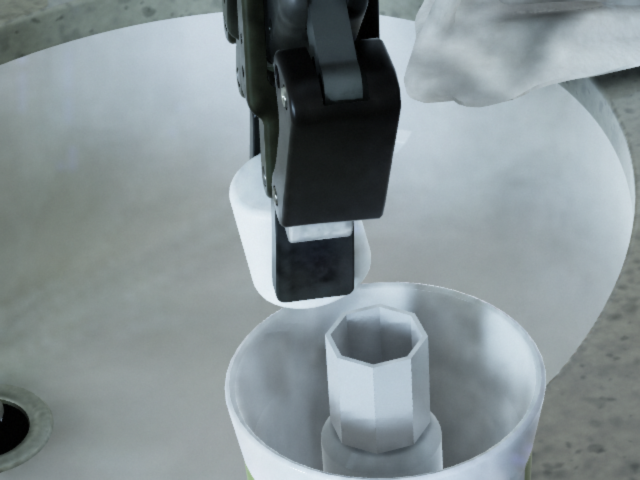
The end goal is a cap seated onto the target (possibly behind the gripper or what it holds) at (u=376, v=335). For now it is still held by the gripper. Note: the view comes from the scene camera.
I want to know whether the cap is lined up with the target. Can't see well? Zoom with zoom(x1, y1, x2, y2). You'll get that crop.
zoom(180, 110, 520, 450)
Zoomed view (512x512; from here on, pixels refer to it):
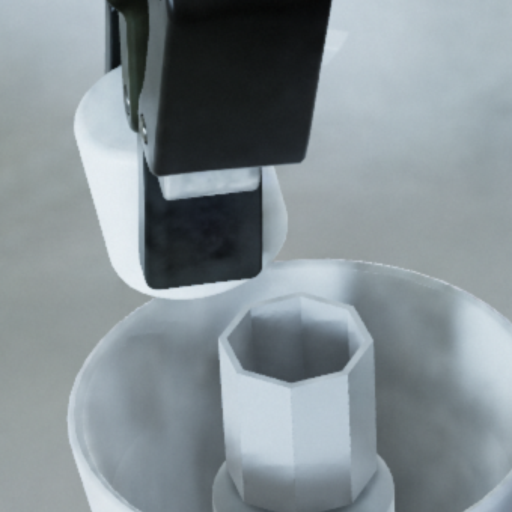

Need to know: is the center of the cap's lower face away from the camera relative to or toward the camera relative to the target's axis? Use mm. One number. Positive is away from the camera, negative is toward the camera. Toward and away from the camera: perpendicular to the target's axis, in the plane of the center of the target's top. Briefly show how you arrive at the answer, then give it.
Leading end at (200, 243), target at (296, 339)
Gap along the axis ≈ 14.6 mm
Pushed straight on, it lands at (204, 304)
Its miss has a component of 39.3 px away from the camera
Scale that way ≈ 3.28 px/mm
Offset = 39.3 / 3.28 = 12.0 mm
=> 12.0

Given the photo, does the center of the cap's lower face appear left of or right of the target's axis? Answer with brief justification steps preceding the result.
Leading end at (200, 243), target at (296, 339)
Gap along the axis ≈ 14.6 mm
Pushed straight on, it lands at (204, 304)
Its miss has a component of 89.6 px left
Scale that way ≈ 5.3 px/mm
Offset = 89.6 / 5.3 = 16.9 mm
=> Left

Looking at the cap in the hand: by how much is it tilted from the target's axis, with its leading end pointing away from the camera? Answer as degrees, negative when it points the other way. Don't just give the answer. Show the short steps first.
If it were straight, the cap would be seen about 53° from end-on
It's seen about 51° from end-on
Its upper end leans 53 - 51 = 2° toward the camera, so its leading end points away from the camera
=> 2

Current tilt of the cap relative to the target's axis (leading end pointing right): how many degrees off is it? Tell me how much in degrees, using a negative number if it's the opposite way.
9
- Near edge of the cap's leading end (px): (203, 302)
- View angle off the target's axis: 52°
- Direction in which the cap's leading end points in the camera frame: [0.21, 0.76, 0.61]
